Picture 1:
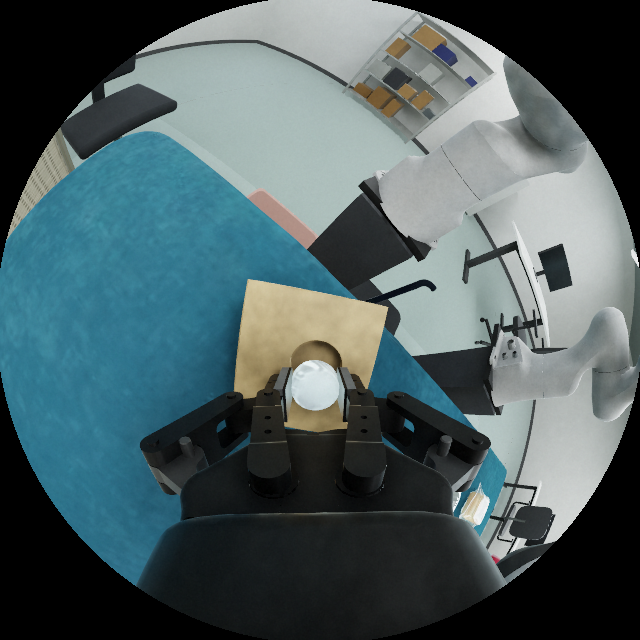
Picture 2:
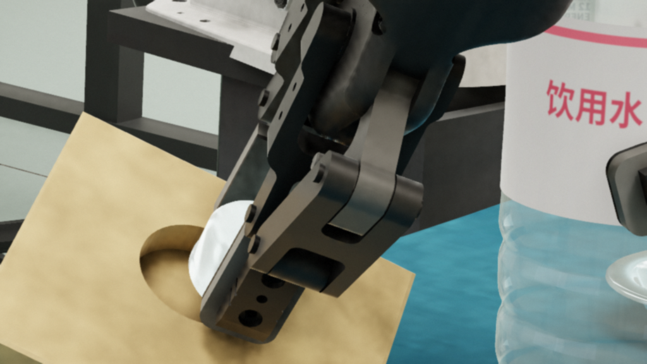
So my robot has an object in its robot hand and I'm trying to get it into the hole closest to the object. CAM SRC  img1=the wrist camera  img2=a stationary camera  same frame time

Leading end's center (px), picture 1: (314,380)
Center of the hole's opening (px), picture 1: (315,365)
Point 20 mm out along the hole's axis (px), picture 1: (316,376)
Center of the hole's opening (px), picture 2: (202,274)
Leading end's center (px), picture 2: (241,280)
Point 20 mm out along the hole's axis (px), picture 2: (228,226)
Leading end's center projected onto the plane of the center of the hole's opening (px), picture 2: (237,287)
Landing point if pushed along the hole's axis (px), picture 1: (314,379)
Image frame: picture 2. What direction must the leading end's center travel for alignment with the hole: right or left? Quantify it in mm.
Left, 10.2 mm
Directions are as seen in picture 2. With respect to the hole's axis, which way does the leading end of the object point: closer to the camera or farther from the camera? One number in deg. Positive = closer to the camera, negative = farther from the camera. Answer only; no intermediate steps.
0
